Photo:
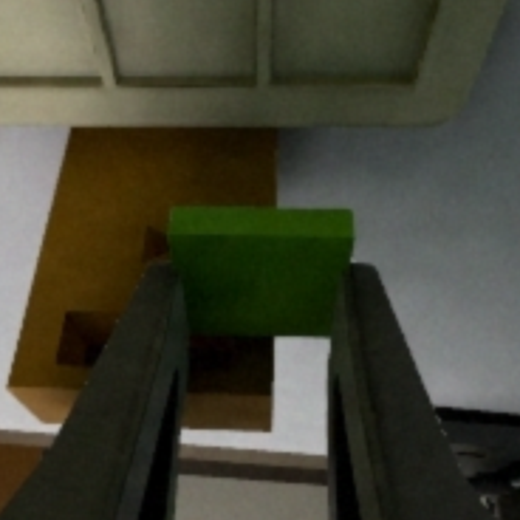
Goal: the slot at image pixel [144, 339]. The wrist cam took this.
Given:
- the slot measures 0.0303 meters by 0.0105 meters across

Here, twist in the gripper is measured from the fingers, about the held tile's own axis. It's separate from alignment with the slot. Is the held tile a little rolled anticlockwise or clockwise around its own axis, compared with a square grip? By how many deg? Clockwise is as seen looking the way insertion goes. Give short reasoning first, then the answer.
Across its leading end, its midline runs from (184, 321) to (333, 325)
Square in the fingers, that would run from (184, 320) to (334, 326)
So it's rolled about 1° anticlockwise
So: 1° anticlockwise

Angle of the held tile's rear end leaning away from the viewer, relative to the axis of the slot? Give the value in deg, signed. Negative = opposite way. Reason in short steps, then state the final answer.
Leading end at (258, 323)
20 mm back along its center line: (260, 245)
If it were straight, that would be at (257, 259)
The difference has a component of 14.3 px away from the viewer
At about 6.04 px/mm, that's 14.3 / 6.04 = 2.4 mm
Its rear end leans asin(2.4 / 20) = 7° that way, so its leading end points toward the viewer
So: 7

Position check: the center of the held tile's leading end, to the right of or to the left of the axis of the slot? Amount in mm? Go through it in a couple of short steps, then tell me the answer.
Leading end at (258, 323), slot at (144, 339)
Gap along the axis ≈ 4.0 mm
Pushed straight in, it lands at (258, 333)
Its miss has a component of 112.8 px to the right
Scale that way ≈ 5.75 px/mm
Offset = 112.8 / 5.75 = 19.6 mm
So: 19.6 mm right

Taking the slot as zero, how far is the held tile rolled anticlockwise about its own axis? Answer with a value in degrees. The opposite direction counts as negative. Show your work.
Across its leading end, its midline runs from (184, 321) to (333, 325)
Matched to the slot, that would run from (184, 321) to (334, 326)
So it's rolled about 1° anticlockwise
So: 1

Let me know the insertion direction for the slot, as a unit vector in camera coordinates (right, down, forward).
[0.05, 0.50, 0.87]

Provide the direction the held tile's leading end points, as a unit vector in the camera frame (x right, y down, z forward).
[0.03, 0.60, 0.80]
